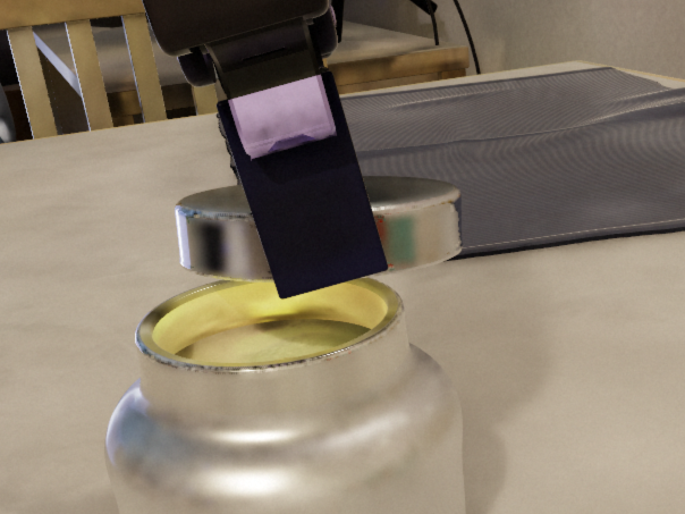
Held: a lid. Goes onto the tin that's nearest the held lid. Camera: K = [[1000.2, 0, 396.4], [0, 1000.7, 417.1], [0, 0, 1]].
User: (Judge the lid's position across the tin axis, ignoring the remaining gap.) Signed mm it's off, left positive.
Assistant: -13.2 mm
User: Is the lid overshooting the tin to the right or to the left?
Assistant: right
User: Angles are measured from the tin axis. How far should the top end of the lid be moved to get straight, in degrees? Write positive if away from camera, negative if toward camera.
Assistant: -7.2°
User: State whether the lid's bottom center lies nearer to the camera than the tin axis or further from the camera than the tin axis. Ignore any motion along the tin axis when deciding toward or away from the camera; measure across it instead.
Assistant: Further
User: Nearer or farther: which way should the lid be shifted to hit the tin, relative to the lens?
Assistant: Nearer
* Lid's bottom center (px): (322, 252)
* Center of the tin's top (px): (270, 312)
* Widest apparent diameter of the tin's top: 270 px
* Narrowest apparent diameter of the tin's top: 96 px
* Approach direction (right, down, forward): [0.07, 0.89, 0.46]
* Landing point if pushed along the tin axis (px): (326, 288)
